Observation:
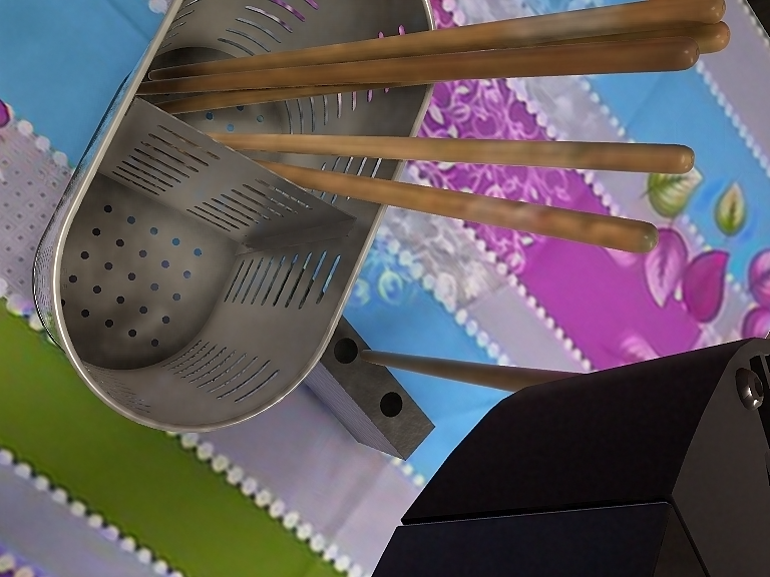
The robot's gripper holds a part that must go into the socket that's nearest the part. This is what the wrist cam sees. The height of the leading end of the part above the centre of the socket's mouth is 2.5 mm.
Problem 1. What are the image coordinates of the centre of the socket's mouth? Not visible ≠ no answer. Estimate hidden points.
(345, 350)
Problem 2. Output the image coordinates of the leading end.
(363, 354)
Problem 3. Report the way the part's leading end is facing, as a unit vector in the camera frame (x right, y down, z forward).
[-0.31, 0.04, 0.95]
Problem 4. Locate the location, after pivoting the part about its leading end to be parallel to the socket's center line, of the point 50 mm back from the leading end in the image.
(424, 364)
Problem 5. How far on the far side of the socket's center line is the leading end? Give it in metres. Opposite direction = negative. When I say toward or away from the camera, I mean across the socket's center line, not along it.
0.0069
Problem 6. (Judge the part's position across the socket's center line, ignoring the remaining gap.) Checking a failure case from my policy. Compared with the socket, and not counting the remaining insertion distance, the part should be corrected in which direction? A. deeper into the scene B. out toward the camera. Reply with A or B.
B
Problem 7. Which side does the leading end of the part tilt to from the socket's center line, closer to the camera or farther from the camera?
Farther
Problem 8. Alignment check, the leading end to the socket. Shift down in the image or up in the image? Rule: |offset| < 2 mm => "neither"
neither
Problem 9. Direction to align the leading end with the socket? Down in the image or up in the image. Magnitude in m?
Up, 0.0006 m
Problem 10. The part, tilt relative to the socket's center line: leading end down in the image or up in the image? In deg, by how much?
0°
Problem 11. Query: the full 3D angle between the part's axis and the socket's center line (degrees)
9°
